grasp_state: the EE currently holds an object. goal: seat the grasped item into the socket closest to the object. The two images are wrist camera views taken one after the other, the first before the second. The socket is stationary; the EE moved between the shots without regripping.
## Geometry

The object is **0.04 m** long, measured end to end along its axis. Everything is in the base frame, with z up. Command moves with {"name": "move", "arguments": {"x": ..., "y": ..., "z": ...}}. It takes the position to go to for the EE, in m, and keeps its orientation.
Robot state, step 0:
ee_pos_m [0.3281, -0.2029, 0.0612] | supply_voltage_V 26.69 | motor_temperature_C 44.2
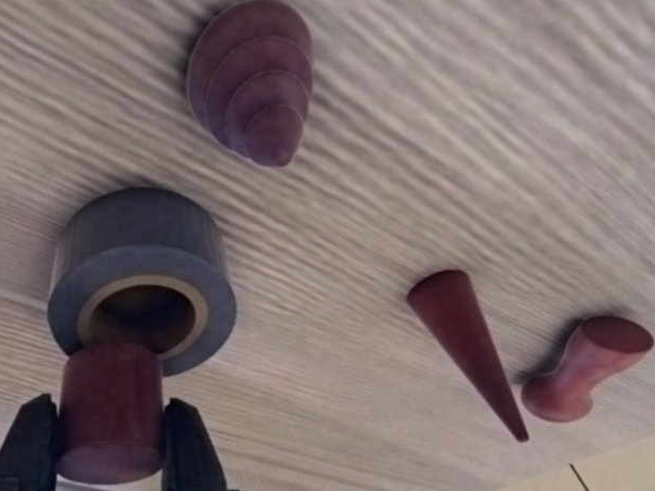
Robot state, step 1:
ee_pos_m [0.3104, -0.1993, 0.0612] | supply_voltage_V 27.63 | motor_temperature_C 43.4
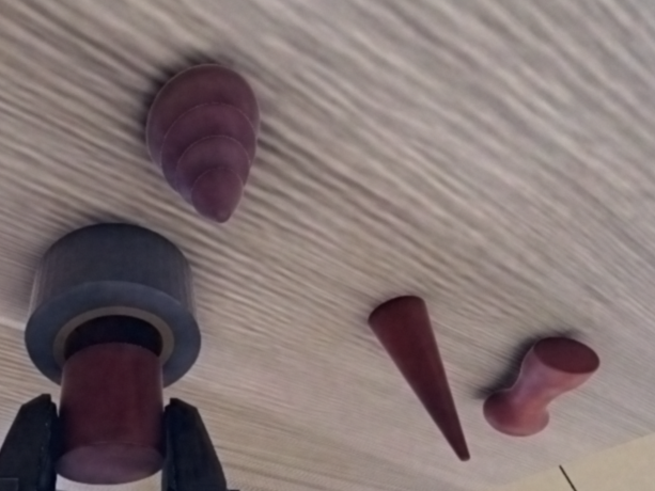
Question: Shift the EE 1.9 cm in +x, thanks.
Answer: {"name": "move", "arguments": {"x": 0.3294, "y": -0.1993, "z": 0.0612}}
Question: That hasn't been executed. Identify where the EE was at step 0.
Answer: [0.3281, -0.2029, 0.0612]
